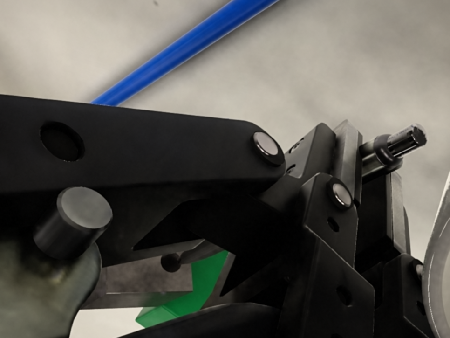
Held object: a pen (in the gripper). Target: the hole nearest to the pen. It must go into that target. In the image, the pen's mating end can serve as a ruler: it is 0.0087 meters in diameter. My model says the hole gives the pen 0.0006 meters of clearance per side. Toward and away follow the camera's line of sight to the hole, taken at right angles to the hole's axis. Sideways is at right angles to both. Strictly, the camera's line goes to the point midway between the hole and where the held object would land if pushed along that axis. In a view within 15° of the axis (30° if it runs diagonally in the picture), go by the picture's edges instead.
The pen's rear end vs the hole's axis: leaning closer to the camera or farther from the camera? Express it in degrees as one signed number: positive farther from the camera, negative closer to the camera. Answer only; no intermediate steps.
-1
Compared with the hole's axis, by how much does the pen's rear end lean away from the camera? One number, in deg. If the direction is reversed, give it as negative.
-1
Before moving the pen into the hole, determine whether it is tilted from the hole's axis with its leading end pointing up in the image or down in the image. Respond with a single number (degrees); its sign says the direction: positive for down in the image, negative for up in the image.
-1
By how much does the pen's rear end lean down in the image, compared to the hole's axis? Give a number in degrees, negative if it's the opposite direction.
1
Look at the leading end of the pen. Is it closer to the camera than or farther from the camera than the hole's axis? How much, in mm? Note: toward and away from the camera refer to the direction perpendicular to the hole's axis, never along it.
Farther, 1 mm
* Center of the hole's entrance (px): [171, 261]
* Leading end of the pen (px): [180, 261]
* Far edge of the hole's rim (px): [179, 256]
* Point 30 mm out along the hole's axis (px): [200, 244]
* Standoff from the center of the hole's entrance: 7 mm
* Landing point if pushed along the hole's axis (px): [173, 264]
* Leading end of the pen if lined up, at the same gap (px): [177, 258]
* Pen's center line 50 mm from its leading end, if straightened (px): [236, 229]
